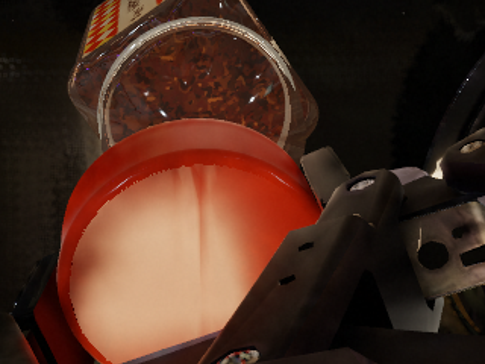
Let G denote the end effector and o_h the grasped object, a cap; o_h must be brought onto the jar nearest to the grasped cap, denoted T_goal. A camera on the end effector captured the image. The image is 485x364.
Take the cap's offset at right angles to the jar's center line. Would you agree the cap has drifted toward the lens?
No
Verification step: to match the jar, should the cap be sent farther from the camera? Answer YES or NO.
NO
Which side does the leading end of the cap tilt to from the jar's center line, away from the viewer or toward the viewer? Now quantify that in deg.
0 deg
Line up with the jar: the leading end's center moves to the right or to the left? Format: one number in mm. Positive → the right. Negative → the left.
8
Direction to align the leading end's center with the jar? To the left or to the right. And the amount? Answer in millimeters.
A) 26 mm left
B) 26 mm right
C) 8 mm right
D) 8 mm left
C
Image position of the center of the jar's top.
(205,140)
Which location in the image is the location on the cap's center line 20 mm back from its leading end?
(198,280)
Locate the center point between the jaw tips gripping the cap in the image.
(199,242)
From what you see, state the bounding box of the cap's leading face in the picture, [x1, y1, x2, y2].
[62, 117, 315, 344]
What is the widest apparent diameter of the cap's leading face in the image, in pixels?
254 px
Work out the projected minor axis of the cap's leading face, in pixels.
224 px
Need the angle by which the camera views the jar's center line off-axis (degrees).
19 deg
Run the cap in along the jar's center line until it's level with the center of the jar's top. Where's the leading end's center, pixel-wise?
(184,196)
